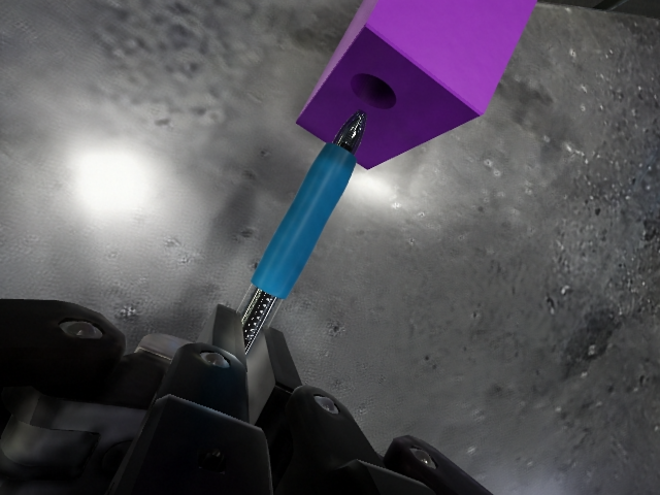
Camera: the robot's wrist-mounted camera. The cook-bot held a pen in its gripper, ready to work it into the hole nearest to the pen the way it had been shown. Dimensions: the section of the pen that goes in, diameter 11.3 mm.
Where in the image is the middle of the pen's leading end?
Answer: [362, 112]
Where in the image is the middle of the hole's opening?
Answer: [373, 92]
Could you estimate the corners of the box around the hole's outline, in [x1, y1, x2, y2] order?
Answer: [350, 73, 396, 109]
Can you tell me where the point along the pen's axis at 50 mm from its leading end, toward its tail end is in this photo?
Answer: [276, 276]
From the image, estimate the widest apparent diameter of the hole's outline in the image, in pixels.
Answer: 51 px
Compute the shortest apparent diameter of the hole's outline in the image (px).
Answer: 28 px
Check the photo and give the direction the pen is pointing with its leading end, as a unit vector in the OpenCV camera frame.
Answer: [0.46, -0.89, 0.02]
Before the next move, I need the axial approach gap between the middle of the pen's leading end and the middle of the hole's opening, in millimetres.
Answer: 5.8 mm
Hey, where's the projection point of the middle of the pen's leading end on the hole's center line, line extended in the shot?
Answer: [363, 109]
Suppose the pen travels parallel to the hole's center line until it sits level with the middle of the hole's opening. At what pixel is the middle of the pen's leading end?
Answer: [371, 95]
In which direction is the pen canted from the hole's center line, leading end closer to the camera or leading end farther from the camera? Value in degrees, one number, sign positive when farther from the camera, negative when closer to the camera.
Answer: -7
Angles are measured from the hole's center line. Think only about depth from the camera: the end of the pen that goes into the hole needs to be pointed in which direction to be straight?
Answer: Away from the camera
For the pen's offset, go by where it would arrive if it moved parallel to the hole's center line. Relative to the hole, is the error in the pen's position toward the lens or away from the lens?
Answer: Away from the lens
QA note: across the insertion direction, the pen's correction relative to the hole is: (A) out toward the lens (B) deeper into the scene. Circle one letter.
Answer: A
